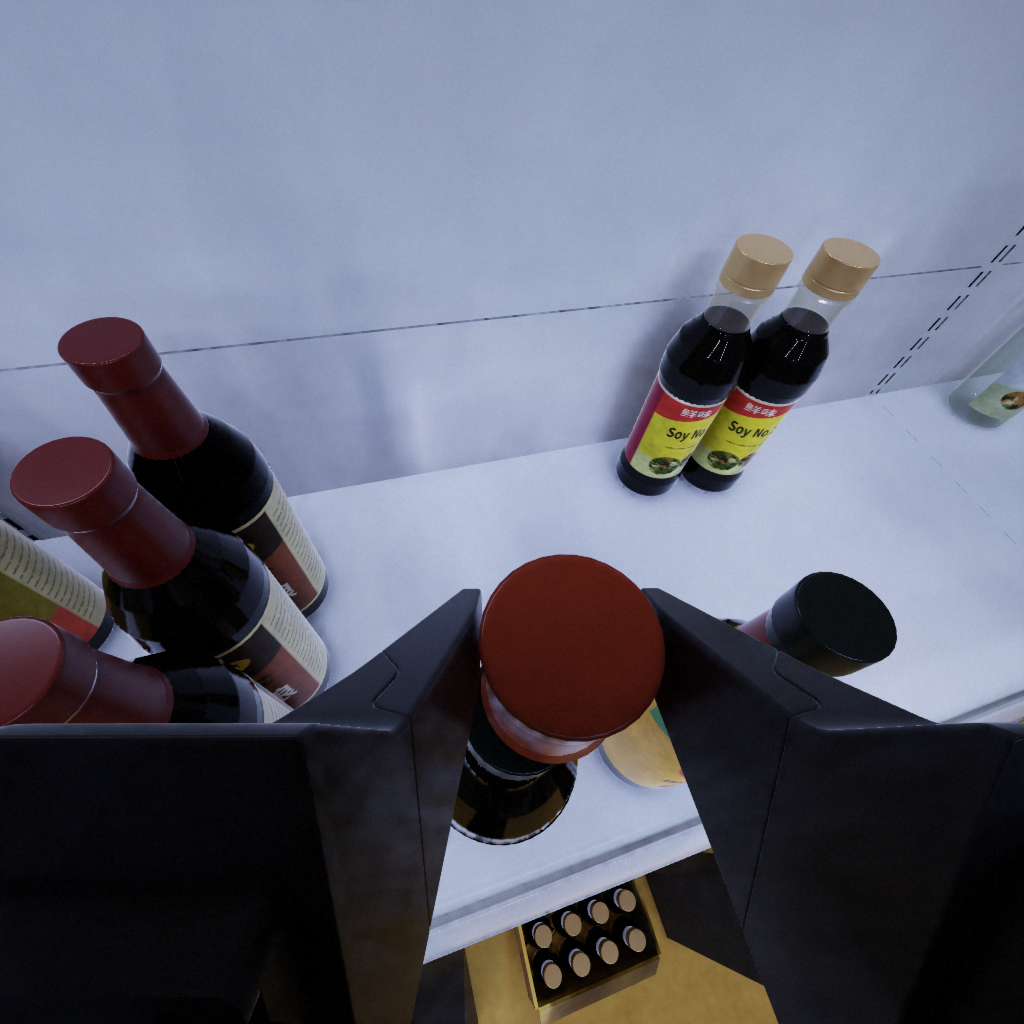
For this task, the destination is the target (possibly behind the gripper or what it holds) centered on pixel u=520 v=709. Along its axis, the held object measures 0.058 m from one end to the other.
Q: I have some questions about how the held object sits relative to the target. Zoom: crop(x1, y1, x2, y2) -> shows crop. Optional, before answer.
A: crop(370, 560, 730, 920)
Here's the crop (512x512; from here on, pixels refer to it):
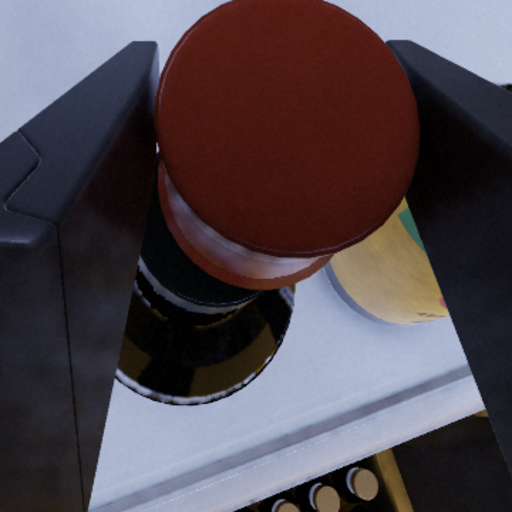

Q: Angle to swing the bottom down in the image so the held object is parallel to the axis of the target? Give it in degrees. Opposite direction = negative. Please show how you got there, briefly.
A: Bottom at (256, 179)
50 mm back along its center line: (281, 118)
If it were straight, that would be at (311, 85)
The difference has a component of 33.0 px down in the image
At about 7.25 px/mm, that's 33.0 / 7.25 = 4.6 mm
Its back end leans asin(4.6 / 50) = 5° that way, so its bottom points up in the image
Answer: 5

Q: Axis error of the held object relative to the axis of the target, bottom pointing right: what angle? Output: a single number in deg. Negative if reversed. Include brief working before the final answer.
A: Bottom at (256, 179)
50 mm back along its center line: (281, 118)
If it were straight, that would be at (311, 85)
The difference has a component of 32.4 px left
At about 7.36 px/mm, that's 32.4 / 7.36 = 4.4 mm
Its back end leans asin(4.4 / 50) = 5° that way, so its bottom points right
Answer: 5

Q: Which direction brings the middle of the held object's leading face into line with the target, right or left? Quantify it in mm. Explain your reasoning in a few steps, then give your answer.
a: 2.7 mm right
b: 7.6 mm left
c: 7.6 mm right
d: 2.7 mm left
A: Bottom at (256, 179), target at (214, 212)
Gap along the axis ≈ 6.8 mm
Pushed straight on, it lands at (251, 187)
Its miss has a component of 37.3 px right
Scale that way ≈ 4.92 px/mm
Offset = 37.3 / 4.92 = 7.6 mm
Answer: b

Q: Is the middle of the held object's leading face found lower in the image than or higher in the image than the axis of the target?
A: Higher

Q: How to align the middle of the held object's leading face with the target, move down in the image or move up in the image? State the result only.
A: Down
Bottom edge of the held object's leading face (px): (260, 291)
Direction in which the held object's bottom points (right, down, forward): [0.00, 0.47, 0.88]
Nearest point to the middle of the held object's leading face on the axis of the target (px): (218, 205)
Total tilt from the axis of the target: 7°
